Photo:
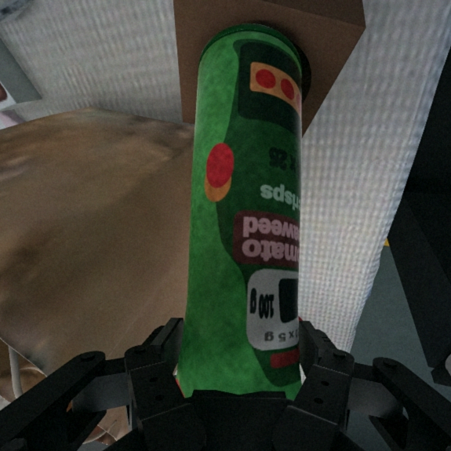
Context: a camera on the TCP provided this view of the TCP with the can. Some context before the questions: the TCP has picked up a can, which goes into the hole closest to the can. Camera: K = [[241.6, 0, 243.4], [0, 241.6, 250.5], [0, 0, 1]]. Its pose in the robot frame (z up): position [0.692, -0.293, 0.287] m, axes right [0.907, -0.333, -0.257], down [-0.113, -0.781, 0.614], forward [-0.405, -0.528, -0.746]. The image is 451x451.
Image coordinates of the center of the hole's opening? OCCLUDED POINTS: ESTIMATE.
(261,86)
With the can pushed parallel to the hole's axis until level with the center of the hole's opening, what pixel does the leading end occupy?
(250,69)
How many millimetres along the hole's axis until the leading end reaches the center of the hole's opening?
6 mm
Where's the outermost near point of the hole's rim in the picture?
(264,31)
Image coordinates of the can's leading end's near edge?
(250,21)
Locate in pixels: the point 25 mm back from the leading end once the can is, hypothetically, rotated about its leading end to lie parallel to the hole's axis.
(248,105)
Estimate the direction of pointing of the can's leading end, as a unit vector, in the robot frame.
[0.09, 0.69, -0.72]
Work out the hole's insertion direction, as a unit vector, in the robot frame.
[0.04, 0.60, -0.80]
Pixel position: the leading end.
(250,75)
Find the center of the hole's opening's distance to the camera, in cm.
21.2 cm
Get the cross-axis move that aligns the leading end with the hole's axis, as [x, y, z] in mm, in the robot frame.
[2.4, -12.0, -8.8]
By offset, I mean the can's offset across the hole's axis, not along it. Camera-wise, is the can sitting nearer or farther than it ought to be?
nearer
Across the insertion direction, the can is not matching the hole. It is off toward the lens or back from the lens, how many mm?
Toward the lens, 13 mm.
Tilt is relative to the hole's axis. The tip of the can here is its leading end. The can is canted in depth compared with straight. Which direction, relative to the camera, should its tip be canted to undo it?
Away from the camera
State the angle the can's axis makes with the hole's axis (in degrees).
8
